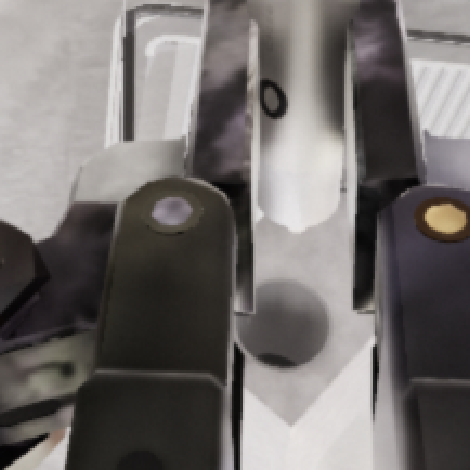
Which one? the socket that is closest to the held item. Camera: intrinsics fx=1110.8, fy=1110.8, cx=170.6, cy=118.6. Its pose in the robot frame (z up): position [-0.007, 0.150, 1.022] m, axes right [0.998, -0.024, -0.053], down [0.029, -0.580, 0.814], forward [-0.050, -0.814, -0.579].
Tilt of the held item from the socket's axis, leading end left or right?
Right
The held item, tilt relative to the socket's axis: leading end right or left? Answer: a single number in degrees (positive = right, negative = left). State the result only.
5.1
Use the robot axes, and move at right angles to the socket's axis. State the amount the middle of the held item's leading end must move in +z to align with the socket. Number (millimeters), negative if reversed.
-1
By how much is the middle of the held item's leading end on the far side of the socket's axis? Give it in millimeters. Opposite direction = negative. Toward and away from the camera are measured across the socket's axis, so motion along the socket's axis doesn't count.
-1
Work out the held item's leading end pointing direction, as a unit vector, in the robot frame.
[0.05, -0.99, 0.12]
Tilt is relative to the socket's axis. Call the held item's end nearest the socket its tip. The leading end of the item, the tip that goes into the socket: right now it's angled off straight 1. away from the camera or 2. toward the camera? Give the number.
2
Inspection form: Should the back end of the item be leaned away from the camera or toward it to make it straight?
The back end should be leaned 6.2° toward the camera.
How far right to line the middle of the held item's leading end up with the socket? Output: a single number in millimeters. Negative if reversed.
1
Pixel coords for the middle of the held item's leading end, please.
(296, 227)
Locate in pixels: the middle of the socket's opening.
(282, 323)
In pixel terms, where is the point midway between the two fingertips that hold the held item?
(299, 50)
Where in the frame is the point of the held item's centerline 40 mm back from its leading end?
(302, 37)
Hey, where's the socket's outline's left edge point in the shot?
(236, 314)
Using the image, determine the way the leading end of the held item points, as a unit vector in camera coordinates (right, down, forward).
[0.07, 0.68, 0.73]
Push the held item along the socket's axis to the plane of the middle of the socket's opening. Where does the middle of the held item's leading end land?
(278, 326)
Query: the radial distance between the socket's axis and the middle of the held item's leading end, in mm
1 mm
